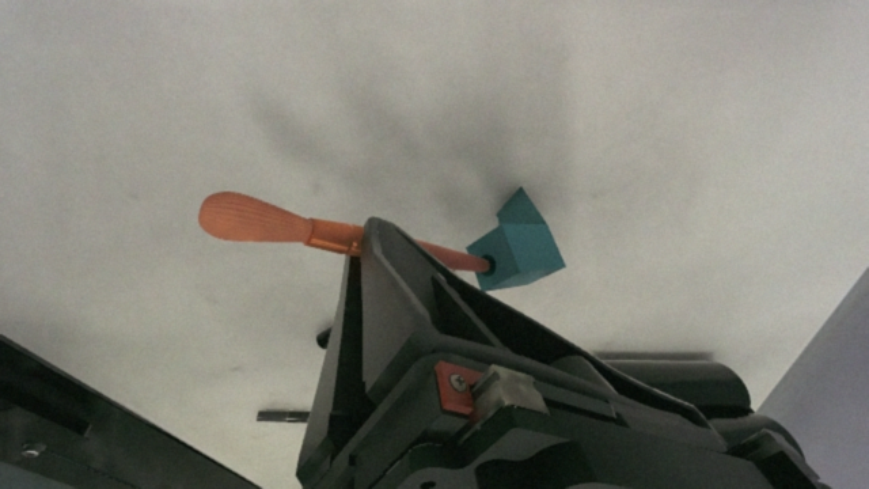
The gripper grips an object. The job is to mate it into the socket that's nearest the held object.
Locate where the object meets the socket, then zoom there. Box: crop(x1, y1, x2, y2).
crop(410, 210, 550, 350)
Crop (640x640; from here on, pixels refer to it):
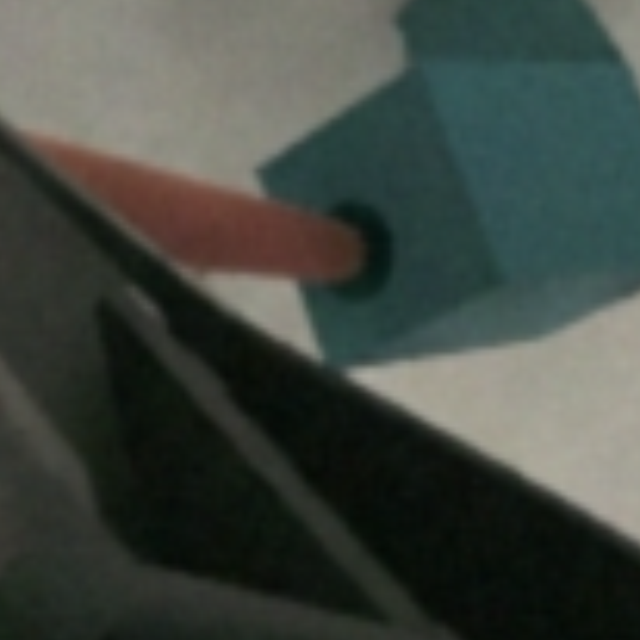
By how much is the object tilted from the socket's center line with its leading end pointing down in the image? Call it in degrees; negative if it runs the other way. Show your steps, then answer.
Leading end at (347, 254)
30 mm back along its center line: (150, 215)
If it were straight, that would be at (143, 272)
The difference has a component of 56.4 px up in the image
At about 10.22 px/mm, that's 56.4 / 10.22 = 5.5 mm
Its rear end leans asin(5.5 / 30) = 11° that way, so its leading end points down in the image
So: 11
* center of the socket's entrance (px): (353, 251)
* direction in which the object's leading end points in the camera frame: [0.74, 0.17, 0.65]
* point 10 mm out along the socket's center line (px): (291, 257)
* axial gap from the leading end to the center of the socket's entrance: 0.8 mm
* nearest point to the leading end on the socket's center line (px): (348, 252)
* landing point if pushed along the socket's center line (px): (352, 254)
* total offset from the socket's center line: 0.3 mm
